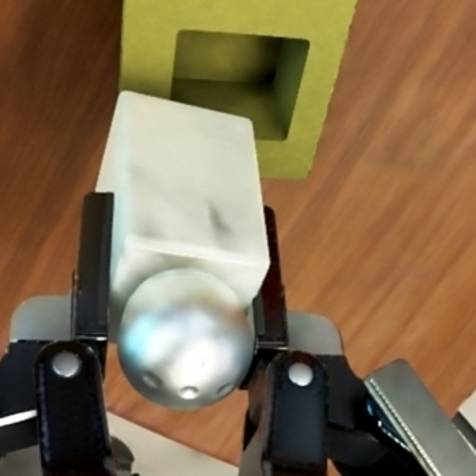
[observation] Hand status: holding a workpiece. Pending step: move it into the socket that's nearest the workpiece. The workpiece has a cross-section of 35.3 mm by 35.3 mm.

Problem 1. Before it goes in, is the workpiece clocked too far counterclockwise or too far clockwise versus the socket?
clockwise
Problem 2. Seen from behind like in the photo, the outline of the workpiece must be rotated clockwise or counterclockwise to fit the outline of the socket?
counterclockwise
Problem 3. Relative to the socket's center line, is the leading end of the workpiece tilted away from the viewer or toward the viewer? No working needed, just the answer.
Away
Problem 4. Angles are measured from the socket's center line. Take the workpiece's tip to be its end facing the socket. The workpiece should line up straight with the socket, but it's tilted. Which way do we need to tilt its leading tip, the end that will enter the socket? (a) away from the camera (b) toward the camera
b
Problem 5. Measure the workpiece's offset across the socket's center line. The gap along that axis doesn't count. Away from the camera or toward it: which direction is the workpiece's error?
Away from the camera.
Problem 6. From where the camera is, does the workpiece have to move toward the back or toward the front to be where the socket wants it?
front
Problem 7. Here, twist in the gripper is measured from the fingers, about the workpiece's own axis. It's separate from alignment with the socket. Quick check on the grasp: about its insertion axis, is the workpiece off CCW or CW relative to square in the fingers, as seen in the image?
CW
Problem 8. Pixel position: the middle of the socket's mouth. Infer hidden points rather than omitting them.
[235, 88]
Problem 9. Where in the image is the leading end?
[170, 160]
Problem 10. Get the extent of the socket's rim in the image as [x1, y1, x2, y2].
[166, 28, 311, 141]
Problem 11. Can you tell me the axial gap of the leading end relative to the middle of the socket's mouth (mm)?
19 mm
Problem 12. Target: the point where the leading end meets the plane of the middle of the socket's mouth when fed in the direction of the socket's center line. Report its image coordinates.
[169, 118]
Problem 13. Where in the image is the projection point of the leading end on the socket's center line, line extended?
[241, 130]
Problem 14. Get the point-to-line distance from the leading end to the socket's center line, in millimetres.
21 mm
